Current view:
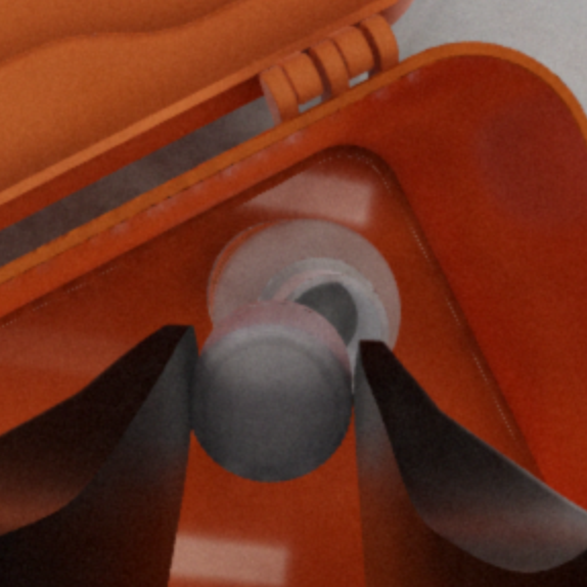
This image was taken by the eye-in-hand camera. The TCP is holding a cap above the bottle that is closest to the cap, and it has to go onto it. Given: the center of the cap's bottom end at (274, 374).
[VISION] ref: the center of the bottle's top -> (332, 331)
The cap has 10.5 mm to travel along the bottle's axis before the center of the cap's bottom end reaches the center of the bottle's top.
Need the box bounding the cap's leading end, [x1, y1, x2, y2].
[198, 299, 350, 447]

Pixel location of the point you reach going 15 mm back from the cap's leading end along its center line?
(271, 397)

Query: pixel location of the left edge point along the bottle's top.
(274, 332)

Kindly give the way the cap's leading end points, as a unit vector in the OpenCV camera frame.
[-0.01, -0.19, 0.98]

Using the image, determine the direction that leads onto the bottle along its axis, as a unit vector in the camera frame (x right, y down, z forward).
[-0.14, -0.10, 0.98]

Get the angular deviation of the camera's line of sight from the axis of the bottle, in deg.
11°

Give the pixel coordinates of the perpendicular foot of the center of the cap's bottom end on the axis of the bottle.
(341, 338)

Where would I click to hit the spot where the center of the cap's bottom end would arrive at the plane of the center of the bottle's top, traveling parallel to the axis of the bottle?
(269, 365)

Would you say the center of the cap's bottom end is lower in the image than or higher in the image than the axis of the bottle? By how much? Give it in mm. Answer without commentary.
lower, 6.5 mm

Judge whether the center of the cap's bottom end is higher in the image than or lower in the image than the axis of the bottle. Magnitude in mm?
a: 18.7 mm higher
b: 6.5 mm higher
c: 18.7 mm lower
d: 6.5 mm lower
d

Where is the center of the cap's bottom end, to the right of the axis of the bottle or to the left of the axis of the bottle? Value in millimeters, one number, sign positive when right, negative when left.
-12.5

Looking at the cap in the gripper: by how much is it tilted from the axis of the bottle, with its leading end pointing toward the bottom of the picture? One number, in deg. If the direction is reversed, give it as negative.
-5

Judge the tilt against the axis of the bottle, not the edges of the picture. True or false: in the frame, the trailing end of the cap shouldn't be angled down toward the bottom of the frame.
True

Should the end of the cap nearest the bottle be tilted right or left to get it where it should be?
left

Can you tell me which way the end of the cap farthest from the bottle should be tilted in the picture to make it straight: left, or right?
Right
